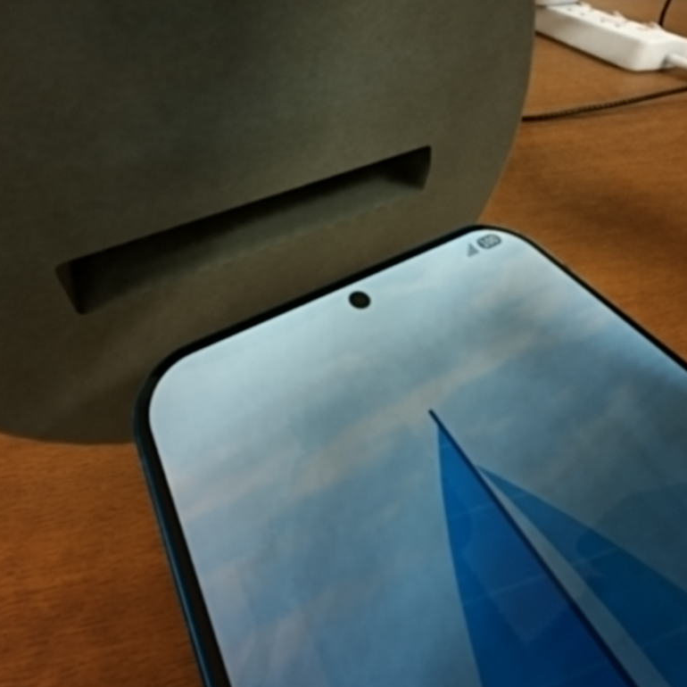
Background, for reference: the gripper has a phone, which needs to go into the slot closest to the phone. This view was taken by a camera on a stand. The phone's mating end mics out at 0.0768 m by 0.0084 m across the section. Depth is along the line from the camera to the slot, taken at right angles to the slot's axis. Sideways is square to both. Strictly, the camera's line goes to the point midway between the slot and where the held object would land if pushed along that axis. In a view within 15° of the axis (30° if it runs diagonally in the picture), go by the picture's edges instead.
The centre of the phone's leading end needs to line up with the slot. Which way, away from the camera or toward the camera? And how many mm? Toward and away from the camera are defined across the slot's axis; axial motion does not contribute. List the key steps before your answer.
Leading end at [342, 287], slot at [275, 220]
Gap along the axis ≈ 20.4 mm
Pushed straight in, it lands at [289, 226]
Its miss has a component of 13.3 px away from the camera
Scale that way ≈ 3.46 px/mm
Offset = 13.3 / 3.46 = 3.8 mm
Answer: toward, 3.8 mm

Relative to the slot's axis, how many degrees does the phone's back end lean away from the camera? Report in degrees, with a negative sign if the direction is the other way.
+6
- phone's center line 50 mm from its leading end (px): [584, 611]
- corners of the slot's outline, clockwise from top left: [51, 266], [434, 143], [425, 190], [79, 317]
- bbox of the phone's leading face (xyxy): [161, 217, 481, 372]
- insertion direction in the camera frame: [-0.47, -0.56, 0.68]
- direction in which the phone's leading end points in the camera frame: [-0.46, -0.65, 0.60]
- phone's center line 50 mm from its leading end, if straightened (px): [612, 601]
